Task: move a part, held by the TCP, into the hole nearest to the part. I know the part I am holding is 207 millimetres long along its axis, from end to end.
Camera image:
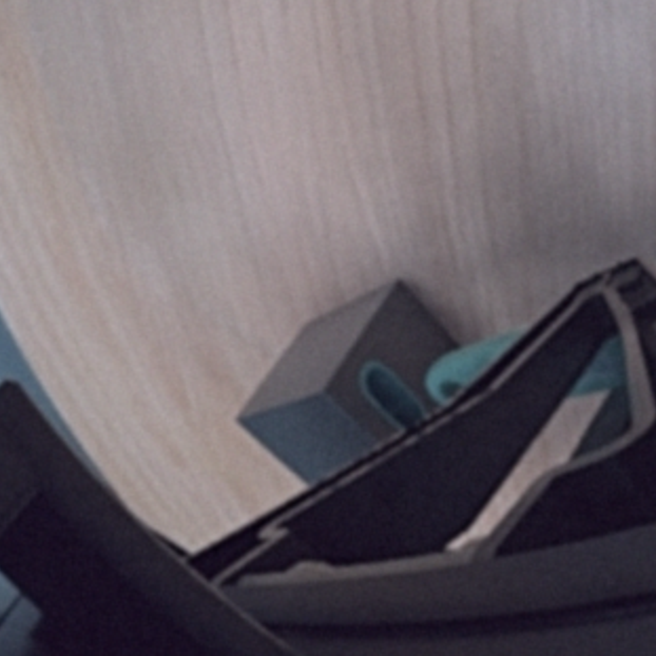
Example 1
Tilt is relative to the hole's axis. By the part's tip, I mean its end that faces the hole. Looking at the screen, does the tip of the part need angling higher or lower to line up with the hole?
Lower
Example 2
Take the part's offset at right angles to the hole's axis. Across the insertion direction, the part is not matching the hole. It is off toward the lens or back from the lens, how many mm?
Back from the lens, 3.9 mm.
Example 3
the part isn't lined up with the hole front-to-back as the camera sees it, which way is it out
back, away from the camera
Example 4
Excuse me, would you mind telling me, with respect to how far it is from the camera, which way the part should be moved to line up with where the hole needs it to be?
Nearer the camera
